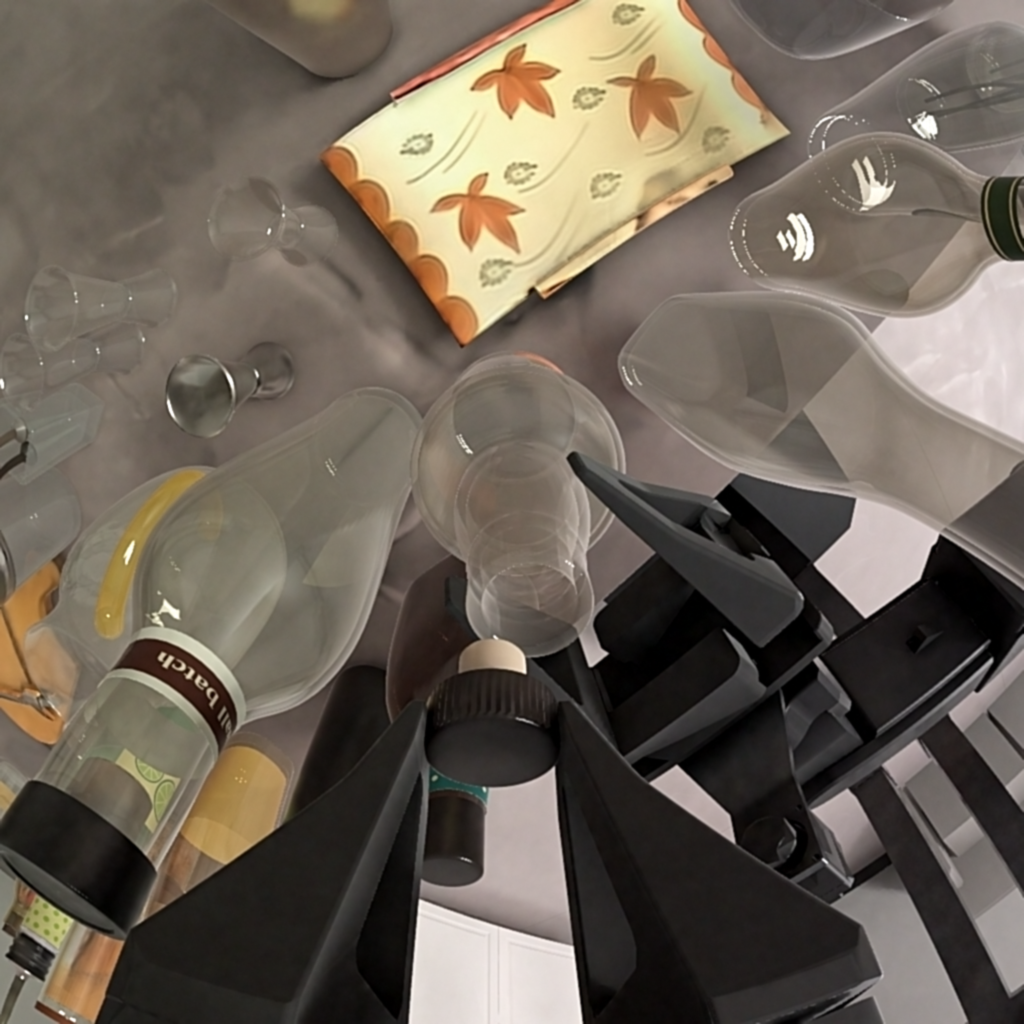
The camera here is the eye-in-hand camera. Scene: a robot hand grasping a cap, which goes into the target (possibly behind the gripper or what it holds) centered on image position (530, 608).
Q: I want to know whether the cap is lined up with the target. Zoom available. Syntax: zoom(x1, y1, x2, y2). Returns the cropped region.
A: zoom(260, 430, 610, 780)
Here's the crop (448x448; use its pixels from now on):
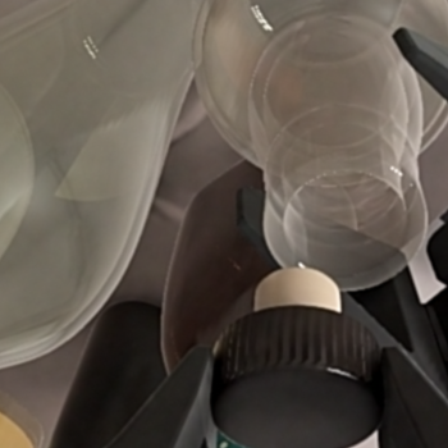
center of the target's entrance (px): [346, 228]
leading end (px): [297, 293]
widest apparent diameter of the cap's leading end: 83 px
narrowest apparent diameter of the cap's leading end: 56 px
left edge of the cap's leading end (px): [255, 294]
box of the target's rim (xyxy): [283, 172, 408, 277]
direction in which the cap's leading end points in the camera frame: [-0.02, -0.52, 0.86]
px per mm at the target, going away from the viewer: 4.6
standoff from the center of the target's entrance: 4.8 mm
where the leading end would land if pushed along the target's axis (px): [297, 277]
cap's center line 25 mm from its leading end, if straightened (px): [295, 392]

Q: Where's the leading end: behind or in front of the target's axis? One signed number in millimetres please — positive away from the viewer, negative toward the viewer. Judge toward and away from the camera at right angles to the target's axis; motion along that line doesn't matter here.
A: 11.1

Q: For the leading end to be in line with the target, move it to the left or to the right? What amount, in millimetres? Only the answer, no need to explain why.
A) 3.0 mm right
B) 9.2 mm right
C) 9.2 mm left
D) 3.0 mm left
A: B

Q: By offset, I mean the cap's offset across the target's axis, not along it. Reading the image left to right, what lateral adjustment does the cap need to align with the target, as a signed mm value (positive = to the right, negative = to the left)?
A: +9.2 mm

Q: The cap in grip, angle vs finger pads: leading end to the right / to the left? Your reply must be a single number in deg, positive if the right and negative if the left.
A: 0

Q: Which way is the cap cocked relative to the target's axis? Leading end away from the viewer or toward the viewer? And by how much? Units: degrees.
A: toward, 8 degrees

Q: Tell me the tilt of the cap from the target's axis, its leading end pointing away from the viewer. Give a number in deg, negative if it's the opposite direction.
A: -8
